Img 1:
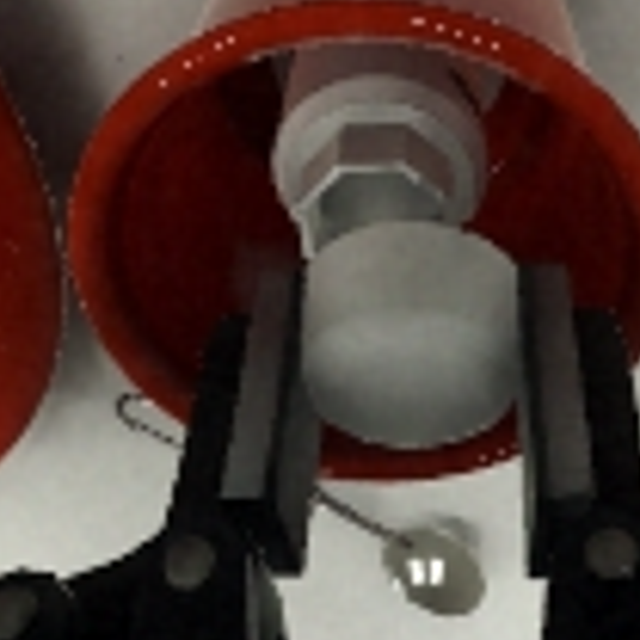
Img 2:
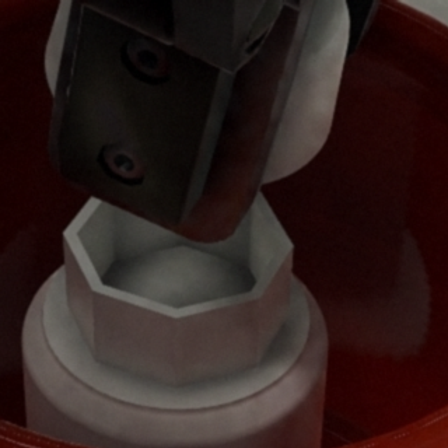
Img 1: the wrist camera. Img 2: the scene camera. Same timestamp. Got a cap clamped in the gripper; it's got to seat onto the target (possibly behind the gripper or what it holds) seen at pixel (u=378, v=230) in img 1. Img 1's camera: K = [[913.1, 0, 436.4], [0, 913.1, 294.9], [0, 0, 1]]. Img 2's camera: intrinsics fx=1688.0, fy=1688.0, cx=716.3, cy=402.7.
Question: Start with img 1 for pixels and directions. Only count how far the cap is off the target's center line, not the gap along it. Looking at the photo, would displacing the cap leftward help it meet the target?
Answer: Yes
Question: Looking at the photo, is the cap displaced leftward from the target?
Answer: No
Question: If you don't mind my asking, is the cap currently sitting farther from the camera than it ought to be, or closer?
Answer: closer
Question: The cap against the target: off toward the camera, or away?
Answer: toward the camera
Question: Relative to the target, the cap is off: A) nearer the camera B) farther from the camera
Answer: A
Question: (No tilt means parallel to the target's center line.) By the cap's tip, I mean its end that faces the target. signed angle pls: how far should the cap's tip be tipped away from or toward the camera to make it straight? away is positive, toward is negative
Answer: +11°
